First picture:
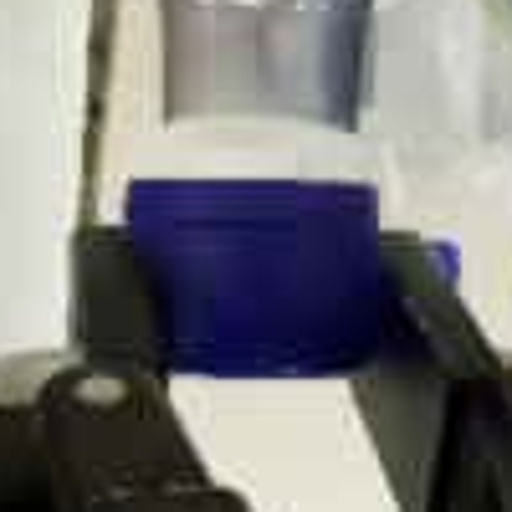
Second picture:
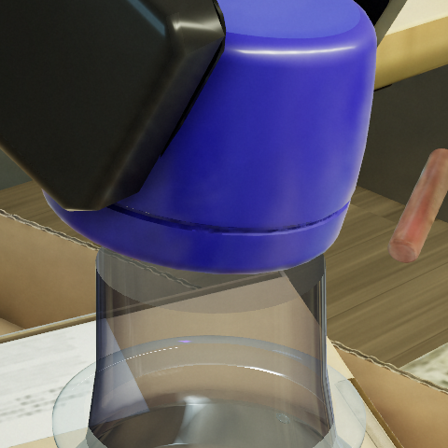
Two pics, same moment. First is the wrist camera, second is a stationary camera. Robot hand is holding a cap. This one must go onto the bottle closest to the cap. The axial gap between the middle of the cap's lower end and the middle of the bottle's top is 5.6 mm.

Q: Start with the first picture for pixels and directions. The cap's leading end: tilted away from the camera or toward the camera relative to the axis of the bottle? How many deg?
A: toward, 7°
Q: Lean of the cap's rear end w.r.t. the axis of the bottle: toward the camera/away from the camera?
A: away
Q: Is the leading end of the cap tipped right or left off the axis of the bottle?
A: left
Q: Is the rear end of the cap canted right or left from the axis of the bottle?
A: right
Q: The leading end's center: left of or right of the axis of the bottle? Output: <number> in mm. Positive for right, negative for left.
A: -0.5
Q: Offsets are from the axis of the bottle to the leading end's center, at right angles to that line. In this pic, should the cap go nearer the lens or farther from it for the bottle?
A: Farther
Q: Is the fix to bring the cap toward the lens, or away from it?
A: Away from the lens, 1.6 mm.
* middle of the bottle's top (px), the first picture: (258,134)
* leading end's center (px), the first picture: (251,179)
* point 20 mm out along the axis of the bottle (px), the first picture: (249,306)
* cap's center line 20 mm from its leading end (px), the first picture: (249,353)
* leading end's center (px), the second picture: (193,206)
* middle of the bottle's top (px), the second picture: (211,258)
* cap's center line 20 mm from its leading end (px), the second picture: (221,6)
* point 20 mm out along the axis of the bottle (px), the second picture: (210,64)
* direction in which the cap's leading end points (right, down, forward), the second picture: [-0.23, 0.82, 0.52]
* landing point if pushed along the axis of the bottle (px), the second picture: (194,257)
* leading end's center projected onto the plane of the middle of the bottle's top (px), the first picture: (254,132)
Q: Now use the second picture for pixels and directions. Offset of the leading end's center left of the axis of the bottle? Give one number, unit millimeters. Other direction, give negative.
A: 1.7
